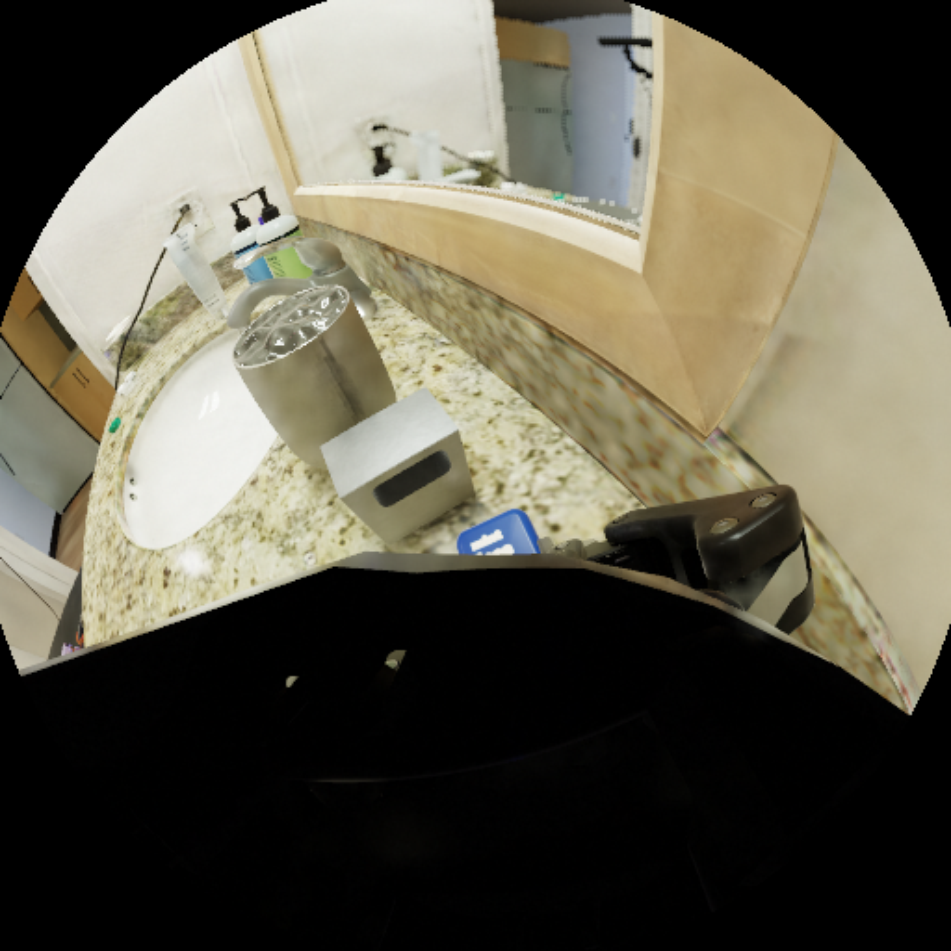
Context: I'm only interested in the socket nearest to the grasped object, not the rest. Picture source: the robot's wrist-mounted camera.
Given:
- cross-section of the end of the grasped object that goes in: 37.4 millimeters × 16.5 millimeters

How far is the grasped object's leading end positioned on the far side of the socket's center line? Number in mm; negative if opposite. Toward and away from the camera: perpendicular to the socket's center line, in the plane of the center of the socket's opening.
10
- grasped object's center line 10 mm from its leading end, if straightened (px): [501, 539]
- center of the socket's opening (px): [413, 479]
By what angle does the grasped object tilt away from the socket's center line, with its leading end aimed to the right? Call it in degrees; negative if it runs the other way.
14
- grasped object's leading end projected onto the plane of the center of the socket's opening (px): [451, 467]
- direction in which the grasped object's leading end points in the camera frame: [-0.29, -0.78, 0.55]
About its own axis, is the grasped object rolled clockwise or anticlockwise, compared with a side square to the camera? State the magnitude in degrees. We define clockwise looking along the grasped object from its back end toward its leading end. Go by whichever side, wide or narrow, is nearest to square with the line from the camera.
10 degrees anticlockwise
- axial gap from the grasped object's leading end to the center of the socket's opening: 38 mm
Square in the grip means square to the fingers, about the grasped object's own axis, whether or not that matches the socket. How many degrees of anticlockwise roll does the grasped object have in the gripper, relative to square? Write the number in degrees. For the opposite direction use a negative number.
2
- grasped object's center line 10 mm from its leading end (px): [497, 541]
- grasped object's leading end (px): [490, 523]
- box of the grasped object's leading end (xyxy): [458, 505, 521, 538]
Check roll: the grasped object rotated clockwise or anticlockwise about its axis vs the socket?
anticlockwise
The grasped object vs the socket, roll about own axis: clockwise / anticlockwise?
anticlockwise
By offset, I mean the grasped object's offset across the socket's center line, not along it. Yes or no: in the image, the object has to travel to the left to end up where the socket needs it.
Yes
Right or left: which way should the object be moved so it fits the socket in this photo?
left
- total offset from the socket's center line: 22 mm
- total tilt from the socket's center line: 14 degrees
